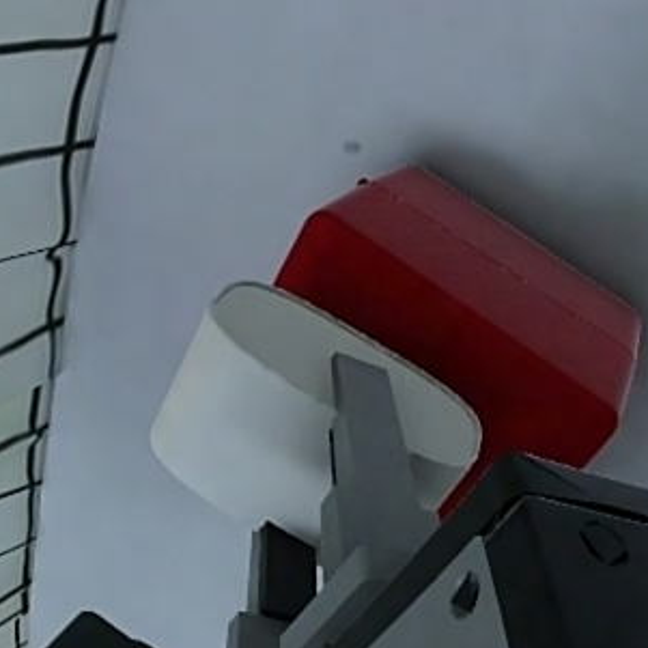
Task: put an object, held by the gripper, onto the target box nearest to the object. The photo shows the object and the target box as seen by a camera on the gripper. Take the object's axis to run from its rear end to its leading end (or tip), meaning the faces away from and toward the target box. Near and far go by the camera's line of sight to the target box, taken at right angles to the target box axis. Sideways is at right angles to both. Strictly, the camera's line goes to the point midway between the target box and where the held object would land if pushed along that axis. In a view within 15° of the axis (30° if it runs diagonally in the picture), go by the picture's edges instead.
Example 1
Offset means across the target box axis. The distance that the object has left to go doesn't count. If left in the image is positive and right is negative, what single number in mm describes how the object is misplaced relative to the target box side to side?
+17.2 mm

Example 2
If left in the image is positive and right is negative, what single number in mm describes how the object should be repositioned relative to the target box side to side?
-17.2 mm

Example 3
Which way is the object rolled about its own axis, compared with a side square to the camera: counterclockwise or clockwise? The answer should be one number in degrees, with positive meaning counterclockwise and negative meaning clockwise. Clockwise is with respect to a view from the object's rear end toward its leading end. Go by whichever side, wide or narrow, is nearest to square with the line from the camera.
-2

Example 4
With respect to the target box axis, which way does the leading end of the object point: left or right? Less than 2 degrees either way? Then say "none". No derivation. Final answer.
left

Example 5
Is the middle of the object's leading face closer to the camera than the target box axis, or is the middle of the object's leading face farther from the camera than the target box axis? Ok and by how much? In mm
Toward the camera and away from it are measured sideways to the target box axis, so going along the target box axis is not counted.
19.3 mm closer

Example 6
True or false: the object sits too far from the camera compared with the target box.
False
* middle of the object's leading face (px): [332, 398]
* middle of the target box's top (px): [375, 443]
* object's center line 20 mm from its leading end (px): [309, 438]
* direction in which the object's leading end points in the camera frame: [0.32, -0.22, 0.92]
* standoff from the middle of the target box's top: 22.5 mm
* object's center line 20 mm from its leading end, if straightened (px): [295, 434]
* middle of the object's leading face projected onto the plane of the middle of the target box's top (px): [367, 364]
